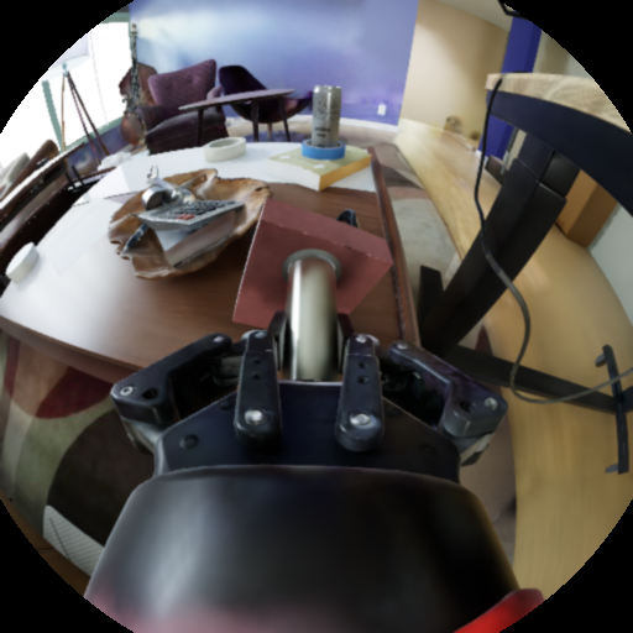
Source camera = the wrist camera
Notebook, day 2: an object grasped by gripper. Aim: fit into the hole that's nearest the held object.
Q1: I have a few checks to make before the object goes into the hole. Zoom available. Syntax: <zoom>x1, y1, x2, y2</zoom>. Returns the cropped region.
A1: <zoom>200, 230, 400, 430</zoom>
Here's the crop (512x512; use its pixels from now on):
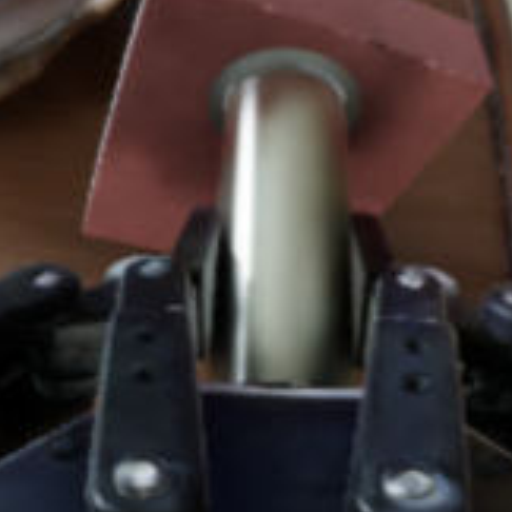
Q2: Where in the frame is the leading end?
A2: (285, 111)
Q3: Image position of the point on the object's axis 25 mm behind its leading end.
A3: (284, 190)
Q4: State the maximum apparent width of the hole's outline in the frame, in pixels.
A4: 123
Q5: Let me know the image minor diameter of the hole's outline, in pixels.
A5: 86
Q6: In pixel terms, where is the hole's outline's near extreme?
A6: (284, 60)
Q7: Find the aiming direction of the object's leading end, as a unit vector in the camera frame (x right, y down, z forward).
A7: [0.00, -0.86, 0.51]
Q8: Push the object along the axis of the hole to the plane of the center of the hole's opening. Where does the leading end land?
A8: (285, 106)
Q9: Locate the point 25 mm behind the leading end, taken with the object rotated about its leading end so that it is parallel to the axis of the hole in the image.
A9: (285, 185)
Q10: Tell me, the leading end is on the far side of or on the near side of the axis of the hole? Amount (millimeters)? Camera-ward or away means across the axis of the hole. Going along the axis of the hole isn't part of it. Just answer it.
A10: 0.2 mm to the near side
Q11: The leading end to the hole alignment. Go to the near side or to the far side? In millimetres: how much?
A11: 0.2 mm to the far side
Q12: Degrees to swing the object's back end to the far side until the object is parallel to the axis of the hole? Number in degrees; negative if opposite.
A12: -4
